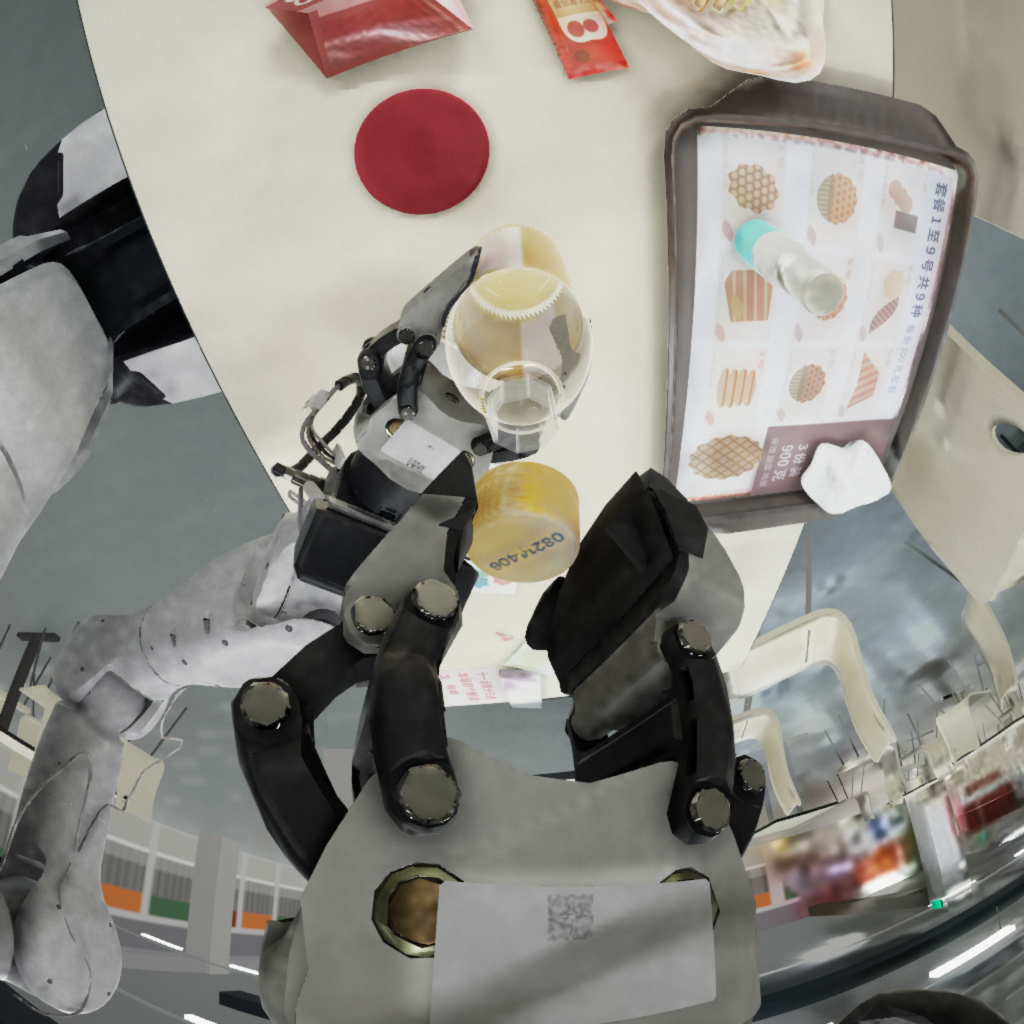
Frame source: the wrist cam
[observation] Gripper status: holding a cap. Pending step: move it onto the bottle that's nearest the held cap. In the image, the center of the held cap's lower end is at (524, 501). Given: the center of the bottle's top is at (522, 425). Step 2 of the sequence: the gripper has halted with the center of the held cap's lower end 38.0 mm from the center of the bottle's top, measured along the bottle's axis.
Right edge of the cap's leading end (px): (579, 501)
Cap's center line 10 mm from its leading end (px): (522, 529)
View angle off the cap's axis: 45°
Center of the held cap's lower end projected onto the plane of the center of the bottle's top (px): (520, 418)

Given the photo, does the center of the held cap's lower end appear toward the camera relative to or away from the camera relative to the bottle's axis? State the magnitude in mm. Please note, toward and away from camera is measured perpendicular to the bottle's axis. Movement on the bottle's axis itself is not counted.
2.7 mm toward

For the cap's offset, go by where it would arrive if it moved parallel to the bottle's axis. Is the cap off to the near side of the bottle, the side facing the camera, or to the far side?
near

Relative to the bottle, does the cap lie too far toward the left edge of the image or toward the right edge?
It lies too far toward the left edge.

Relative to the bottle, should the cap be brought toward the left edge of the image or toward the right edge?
It should be brought toward the right edge.
